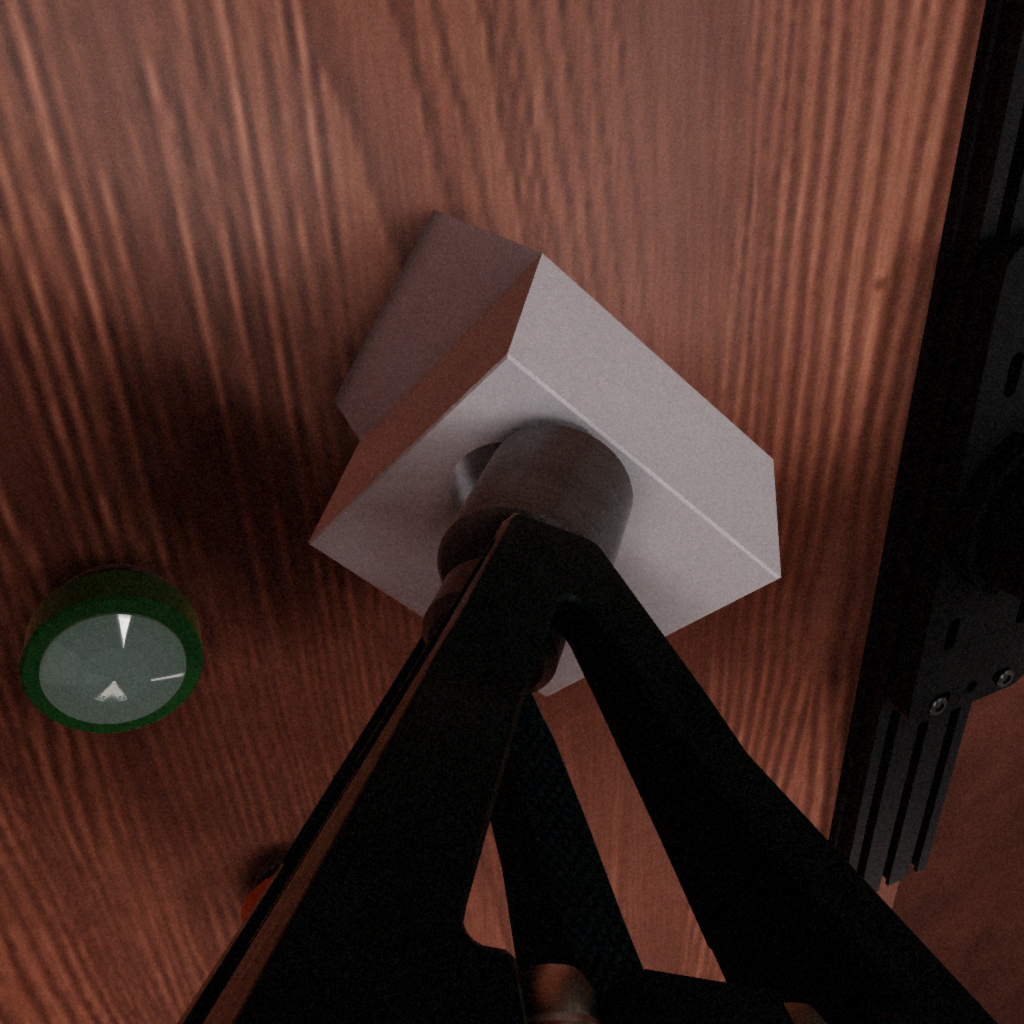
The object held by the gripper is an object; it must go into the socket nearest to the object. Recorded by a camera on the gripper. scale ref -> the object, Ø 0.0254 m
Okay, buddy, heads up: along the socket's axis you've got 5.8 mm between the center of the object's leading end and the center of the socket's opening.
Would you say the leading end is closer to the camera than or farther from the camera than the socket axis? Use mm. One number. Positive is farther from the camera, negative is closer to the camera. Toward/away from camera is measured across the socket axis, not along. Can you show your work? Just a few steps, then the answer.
Leading end at (559, 488), socket at (520, 498)
Gap along the axis ≈ 5.8 mm
Pushed straight in, it lands at (564, 467)
Its miss has a component of 40.8 px closer to the camera
Scale that way ≈ 4.08 px/mm
Offset = 40.8 / 4.08 = 10.0 mm
=> -10.0
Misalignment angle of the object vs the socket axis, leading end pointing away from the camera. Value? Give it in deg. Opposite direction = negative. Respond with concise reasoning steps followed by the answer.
If it were straight, the object would be seen about 43° from end-on
It's seen about 36° from end-on
Its rear end leans 43 - 36 = 7° closer to the camera, so its leading end points farther from the camera
=> 7
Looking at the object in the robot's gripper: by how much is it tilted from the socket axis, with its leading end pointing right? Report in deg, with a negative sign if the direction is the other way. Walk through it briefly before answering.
Leading end at (559, 488)
10 mm back along its center line: (544, 521)
If it were straight, that would be at (550, 529)
The difference has a component of 7.8 px left
At about 6.17 px/mm, that's 7.8 / 6.17 = 1.3 mm
Its rear end leans asin(1.3 / 10) = 7° that way, so its leading end points right
=> 7
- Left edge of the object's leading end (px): (489, 466)
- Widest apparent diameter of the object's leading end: 149 px
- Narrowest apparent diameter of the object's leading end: 121 px
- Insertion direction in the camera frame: [0.18, -0.68, 0.71]
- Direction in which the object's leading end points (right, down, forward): [0.28, -0.55, 0.78]
